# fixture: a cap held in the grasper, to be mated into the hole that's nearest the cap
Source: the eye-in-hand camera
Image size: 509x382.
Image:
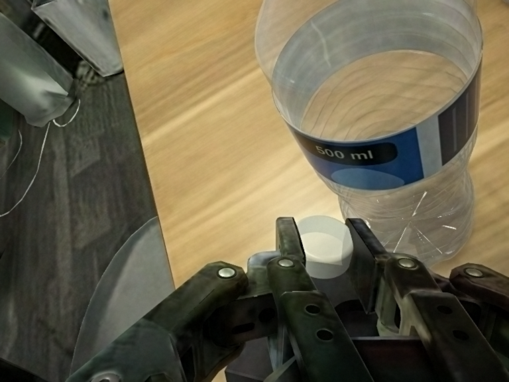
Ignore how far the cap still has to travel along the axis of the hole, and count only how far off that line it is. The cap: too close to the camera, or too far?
Too far

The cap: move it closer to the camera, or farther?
Closer

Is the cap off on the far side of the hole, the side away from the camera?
Yes

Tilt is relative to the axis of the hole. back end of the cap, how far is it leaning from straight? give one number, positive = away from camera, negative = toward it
-12°

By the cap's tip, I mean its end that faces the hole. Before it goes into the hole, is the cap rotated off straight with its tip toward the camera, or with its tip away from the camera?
It's rotated with its tip away from the camera.

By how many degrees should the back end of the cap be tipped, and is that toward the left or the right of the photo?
10°, toward the left.

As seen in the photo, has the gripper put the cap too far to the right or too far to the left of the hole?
It has put it too far to the left.
